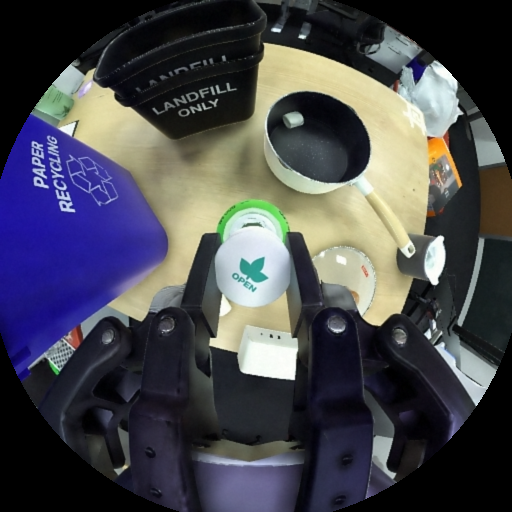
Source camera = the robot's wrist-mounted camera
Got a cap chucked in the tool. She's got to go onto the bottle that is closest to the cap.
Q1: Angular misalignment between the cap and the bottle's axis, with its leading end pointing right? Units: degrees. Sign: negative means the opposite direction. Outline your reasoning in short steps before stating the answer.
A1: Leading end at (253, 258)
20 mm back along its center line: (252, 270)
If it were straight, that would be at (253, 266)
The difference has a component of 0.9 px left
At about 2.78 px/mm, that's 0.9 / 2.78 = 0.3 mm
Its back end leans asin(0.3 / 20) = 1° that way, so its leading end points right
So: +1
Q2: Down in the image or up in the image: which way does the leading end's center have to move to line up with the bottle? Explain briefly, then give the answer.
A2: Leading end at (253, 258), bottle at (252, 239)
Gap along the axis ≈ 18.2 mm
Pushed straight on, it lands at (254, 253)
Its miss has a component of 13.6 px down in the image
Scale that way ≈ 1.77 px/mm
Offset = 13.6 / 1.77 = 7.7 mm
So: Up
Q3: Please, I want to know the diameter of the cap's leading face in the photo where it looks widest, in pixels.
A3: 63
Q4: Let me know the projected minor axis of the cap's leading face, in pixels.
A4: 61
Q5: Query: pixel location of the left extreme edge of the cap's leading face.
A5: (222, 258)
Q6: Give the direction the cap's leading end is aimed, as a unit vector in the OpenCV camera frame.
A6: [0.01, -0.21, 0.98]
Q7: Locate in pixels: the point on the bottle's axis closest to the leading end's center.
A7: (251, 241)
